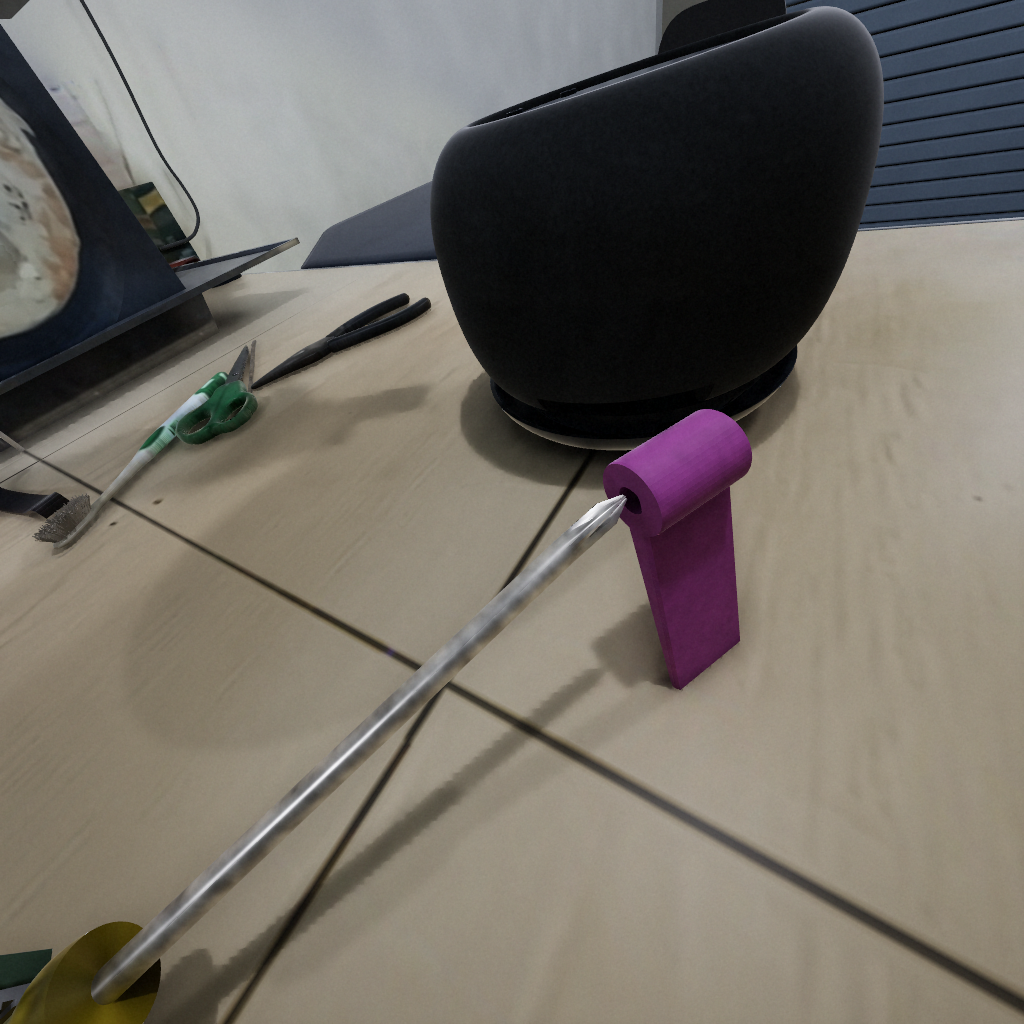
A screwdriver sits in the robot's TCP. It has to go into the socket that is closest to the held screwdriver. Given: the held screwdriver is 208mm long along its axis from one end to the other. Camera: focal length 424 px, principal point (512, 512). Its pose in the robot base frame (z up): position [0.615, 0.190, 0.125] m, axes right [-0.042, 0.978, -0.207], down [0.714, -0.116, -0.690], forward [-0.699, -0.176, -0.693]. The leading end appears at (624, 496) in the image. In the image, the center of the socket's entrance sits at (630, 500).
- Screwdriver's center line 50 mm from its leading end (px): (436, 674)
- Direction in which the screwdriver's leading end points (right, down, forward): [0.73, -0.67, 0.09]
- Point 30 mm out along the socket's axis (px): (506, 580)
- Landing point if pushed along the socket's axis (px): (628, 494)
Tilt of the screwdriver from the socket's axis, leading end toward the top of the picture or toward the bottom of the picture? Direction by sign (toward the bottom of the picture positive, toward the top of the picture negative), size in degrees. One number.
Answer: -10.3
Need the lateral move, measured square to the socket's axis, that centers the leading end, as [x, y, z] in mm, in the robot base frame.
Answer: [0.4, 0.2, -1.6]
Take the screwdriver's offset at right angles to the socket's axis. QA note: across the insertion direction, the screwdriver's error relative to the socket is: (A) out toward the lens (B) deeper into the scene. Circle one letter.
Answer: A
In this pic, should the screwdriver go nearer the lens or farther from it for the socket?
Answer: Farther
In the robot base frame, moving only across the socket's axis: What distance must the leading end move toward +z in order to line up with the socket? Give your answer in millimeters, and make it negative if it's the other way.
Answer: -1.6
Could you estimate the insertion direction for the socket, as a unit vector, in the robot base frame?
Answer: [-0.56, 0.83, 0.00]
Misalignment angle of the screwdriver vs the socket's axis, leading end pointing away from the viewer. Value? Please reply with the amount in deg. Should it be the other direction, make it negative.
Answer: -10.2
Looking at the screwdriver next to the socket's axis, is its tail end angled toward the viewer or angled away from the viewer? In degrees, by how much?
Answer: Away, 10.2°
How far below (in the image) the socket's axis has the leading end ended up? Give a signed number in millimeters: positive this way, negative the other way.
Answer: -1.3
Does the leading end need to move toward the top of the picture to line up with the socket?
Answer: No
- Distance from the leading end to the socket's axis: 1.6 mm
